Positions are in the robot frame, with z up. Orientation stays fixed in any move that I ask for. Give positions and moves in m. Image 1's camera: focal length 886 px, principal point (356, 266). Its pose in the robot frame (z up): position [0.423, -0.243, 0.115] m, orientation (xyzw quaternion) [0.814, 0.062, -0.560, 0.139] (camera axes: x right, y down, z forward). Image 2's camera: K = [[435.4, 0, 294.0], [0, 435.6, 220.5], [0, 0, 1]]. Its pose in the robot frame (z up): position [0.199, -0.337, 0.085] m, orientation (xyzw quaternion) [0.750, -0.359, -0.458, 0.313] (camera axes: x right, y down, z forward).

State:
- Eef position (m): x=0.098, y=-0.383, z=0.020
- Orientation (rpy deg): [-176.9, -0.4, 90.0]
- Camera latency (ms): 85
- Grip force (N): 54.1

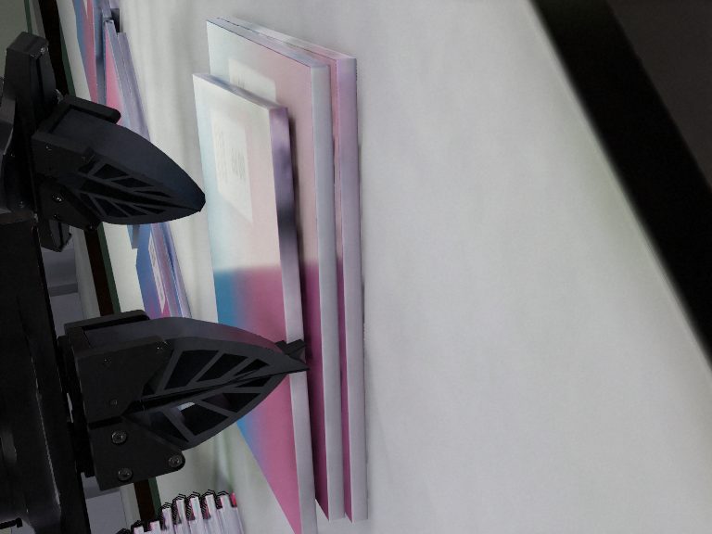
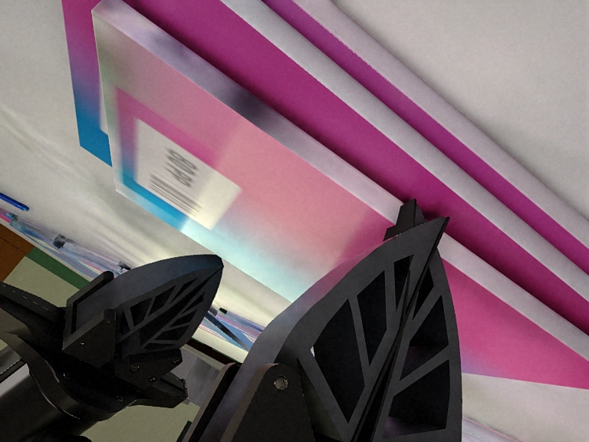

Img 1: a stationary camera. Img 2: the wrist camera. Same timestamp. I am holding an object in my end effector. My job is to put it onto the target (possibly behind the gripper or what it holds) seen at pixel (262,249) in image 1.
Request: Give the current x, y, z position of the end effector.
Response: x=0.098, y=-0.383, z=0.020
